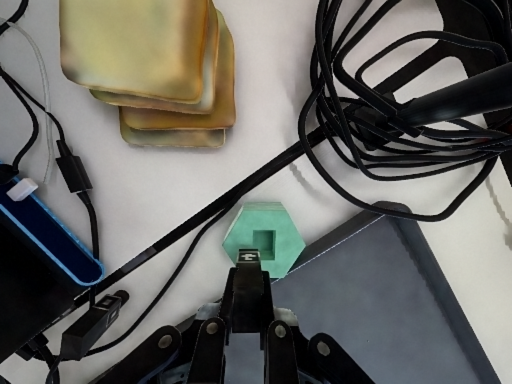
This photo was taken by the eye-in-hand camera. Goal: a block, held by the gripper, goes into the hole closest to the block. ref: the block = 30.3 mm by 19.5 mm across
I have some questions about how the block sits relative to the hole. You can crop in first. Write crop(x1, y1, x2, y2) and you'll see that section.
crop(170, 210, 320, 360)
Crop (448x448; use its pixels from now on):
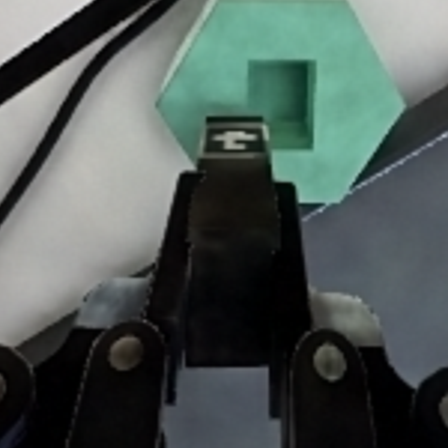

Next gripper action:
Swing the block's back end 6 degrees away from the camera, pivoting on its leading end. Move the block 16.8 mm right and 6.6 mm toward the camera. Then slide it straight in.

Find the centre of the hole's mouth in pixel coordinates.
(280, 106)

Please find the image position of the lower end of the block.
(234, 144)

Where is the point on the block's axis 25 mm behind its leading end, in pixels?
(234, 184)

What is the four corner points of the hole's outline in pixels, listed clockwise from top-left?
(247, 60), (316, 60), (313, 150), (246, 150)

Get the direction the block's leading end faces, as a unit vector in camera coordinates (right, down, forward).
[-0.04, -0.06, 1.00]

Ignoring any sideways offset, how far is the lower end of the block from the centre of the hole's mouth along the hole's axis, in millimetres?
12.1 mm
